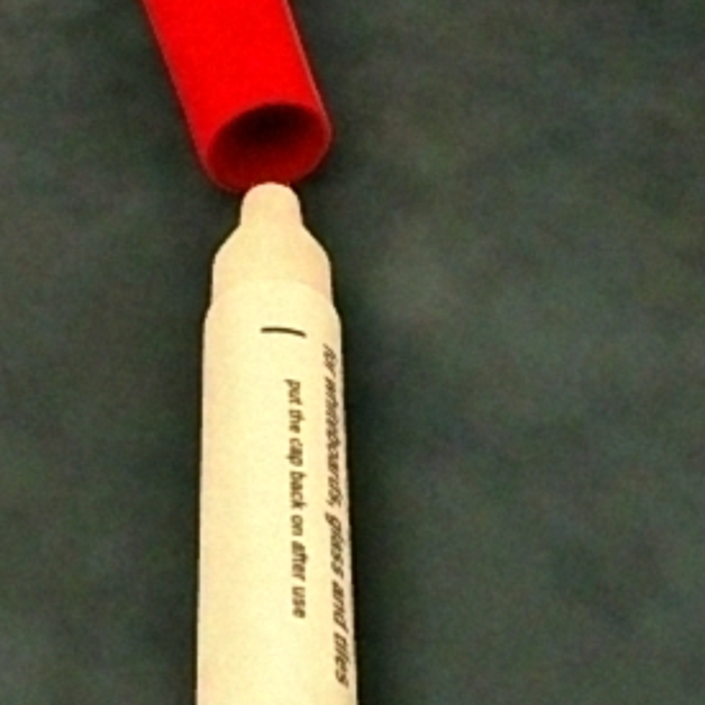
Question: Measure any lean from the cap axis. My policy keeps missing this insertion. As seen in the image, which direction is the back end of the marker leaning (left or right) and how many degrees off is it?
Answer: Left, 11.7 degrees
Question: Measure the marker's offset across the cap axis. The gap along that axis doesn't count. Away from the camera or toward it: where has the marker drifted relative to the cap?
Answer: Away from it
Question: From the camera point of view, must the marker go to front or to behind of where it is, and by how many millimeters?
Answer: To front, 2.3 mm
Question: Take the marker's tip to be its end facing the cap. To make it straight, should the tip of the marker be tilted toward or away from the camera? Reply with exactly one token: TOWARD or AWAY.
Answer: TOWARD
